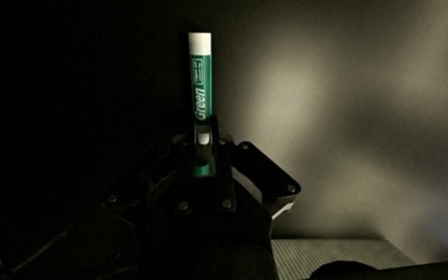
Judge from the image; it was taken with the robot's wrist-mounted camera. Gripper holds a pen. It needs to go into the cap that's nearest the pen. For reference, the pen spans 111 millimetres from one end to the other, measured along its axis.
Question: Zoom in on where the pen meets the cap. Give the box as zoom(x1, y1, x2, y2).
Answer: zoom(150, 90, 250, 190)
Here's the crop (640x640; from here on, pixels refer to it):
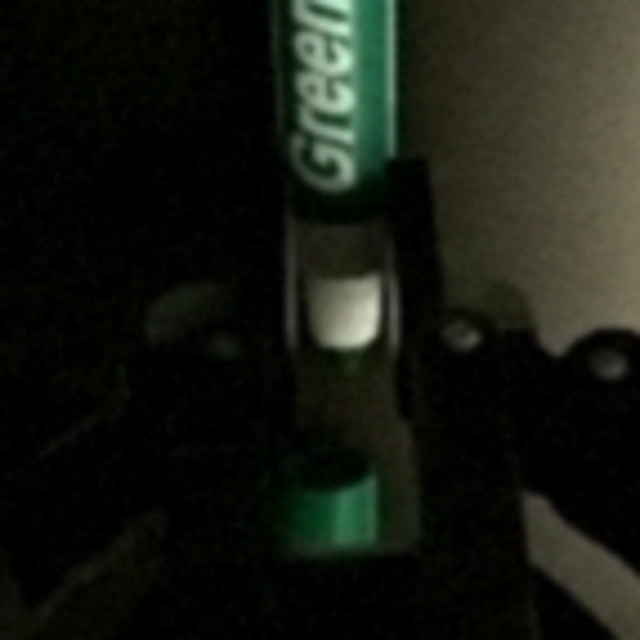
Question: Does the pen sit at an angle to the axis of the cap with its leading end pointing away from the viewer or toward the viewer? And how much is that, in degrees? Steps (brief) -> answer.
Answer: If it were straight, the pen would be seen about 64° from end-on
It's seen about 60° from end-on
Its back end leans 64 - 60 = 4° toward the viewer, so its leading end points away from the viewer
Answer: Away, 4 degrees
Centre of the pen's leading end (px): (345, 369)
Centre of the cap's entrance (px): (327, 467)
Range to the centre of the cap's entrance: 22.7 cm
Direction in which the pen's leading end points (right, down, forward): [-0.02, 0.88, 0.47]
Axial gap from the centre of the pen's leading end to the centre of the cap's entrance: 17.4 mm
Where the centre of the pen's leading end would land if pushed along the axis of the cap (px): (347, 458)
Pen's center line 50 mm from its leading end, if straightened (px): (341, 78)
